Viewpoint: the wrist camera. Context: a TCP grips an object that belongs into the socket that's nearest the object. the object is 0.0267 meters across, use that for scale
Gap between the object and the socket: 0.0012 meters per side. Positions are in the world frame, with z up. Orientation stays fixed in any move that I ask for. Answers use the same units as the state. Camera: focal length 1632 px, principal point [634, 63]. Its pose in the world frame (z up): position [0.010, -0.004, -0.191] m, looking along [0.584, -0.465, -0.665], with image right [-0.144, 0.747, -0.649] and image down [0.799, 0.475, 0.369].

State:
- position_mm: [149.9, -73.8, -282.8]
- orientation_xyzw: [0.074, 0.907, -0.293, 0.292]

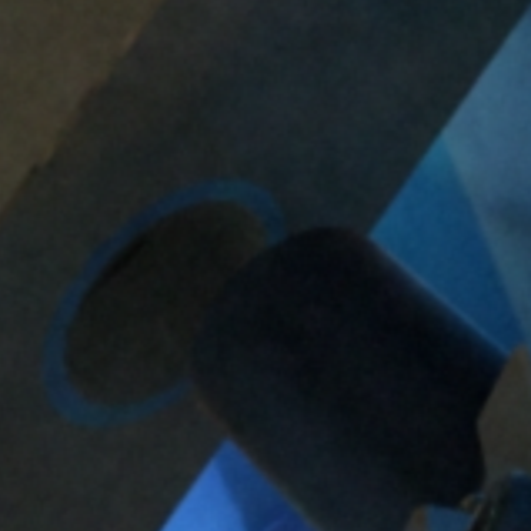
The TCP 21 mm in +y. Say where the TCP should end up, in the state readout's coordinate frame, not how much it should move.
[149.9, -52.8, -282.8]
